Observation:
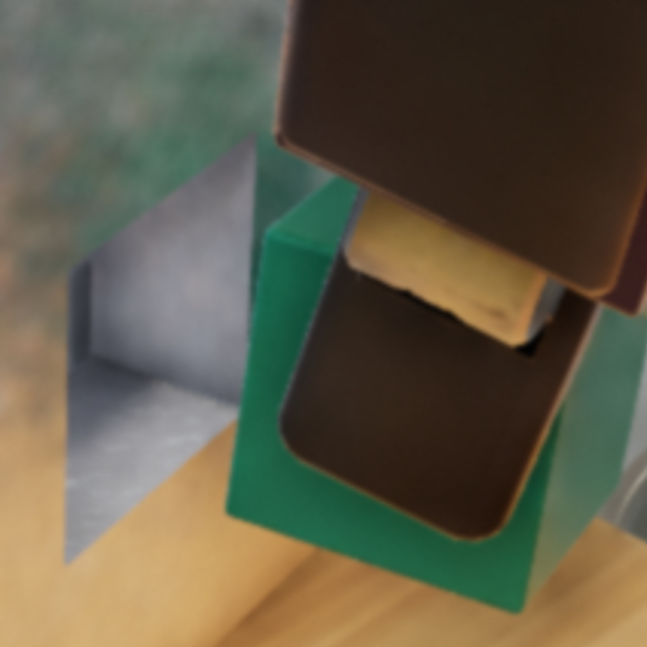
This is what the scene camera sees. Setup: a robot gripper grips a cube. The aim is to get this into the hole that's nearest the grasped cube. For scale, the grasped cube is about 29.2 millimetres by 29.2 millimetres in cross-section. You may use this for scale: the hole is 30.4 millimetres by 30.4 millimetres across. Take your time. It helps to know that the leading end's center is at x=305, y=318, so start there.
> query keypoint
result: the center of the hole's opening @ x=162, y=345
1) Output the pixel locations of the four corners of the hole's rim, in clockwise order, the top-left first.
x=68, y=270, x=257, y=128, x=243, y=411, x=64, y=568
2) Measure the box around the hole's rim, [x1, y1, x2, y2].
[64, 128, 257, 568]
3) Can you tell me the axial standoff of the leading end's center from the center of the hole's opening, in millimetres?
4.5
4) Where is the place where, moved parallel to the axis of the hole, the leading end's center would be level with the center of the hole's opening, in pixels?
x=264, y=304
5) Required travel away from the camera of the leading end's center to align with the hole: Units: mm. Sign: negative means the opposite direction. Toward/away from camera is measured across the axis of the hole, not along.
-17.6
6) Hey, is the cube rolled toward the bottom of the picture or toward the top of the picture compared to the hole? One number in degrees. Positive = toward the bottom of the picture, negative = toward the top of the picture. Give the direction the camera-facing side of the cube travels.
-7
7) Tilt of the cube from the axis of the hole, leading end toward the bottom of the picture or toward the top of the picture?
down
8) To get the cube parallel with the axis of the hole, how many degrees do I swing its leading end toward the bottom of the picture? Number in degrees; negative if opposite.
-2
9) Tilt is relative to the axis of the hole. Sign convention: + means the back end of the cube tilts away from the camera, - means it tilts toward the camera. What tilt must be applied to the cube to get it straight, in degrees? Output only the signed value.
-6
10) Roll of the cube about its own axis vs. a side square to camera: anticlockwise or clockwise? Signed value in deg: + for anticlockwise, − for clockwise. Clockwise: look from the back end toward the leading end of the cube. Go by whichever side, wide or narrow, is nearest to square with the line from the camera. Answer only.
27
